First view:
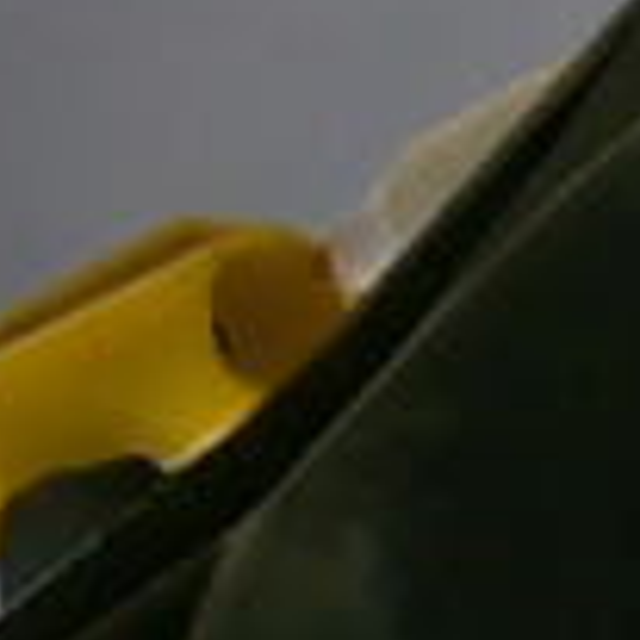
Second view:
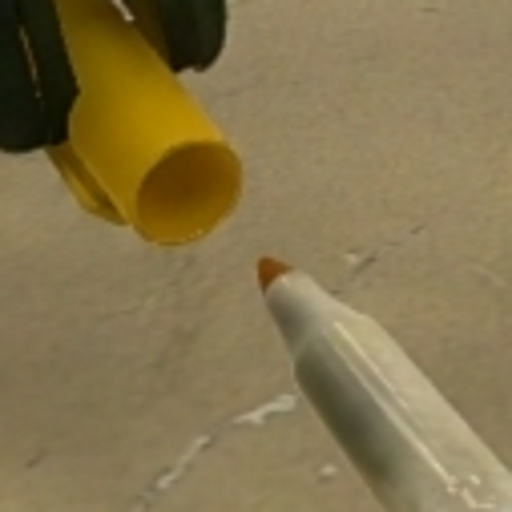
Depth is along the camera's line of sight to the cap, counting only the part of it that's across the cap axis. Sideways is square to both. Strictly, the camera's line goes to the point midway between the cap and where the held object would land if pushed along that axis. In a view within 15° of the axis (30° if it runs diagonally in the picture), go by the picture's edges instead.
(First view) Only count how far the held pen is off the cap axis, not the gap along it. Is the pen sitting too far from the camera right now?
No
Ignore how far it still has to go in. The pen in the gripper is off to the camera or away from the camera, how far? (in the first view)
To the camera, 2.8 mm.
